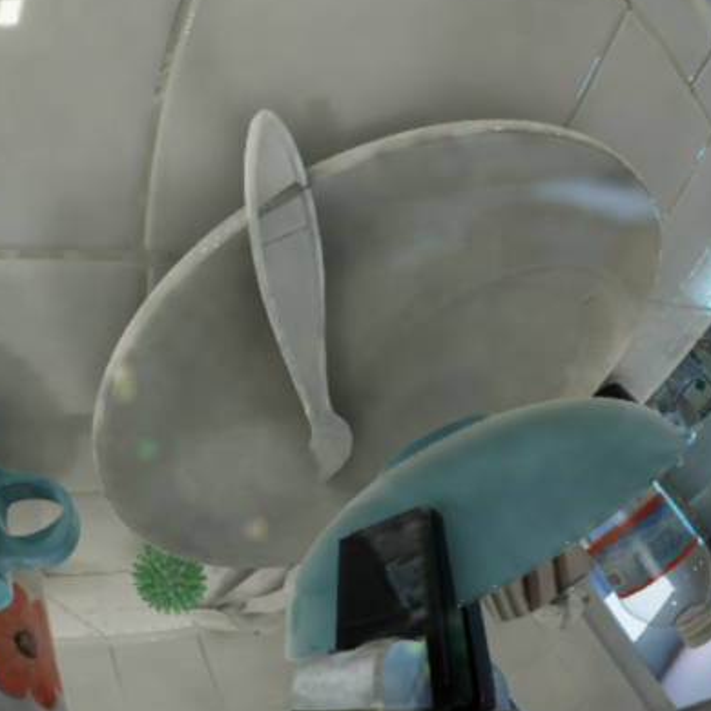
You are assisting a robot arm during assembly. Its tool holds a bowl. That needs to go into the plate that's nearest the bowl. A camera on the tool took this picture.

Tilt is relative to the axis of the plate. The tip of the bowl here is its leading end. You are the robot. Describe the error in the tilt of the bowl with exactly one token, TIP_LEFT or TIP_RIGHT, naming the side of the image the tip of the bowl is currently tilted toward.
TIP_RIGHT
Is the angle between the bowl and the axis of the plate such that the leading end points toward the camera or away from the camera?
toward
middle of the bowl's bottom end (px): (439,452)
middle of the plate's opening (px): (437,439)
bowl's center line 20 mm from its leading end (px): (466,500)
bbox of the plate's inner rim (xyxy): [108, 138, 654, 562]
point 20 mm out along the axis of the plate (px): (465,485)
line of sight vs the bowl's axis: 74.2°
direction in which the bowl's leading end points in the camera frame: [-0.44, -0.71, 0.55]
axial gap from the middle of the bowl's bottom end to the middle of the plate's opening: 4.2 mm
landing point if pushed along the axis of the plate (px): (433,443)
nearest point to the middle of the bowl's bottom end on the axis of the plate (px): (442,449)
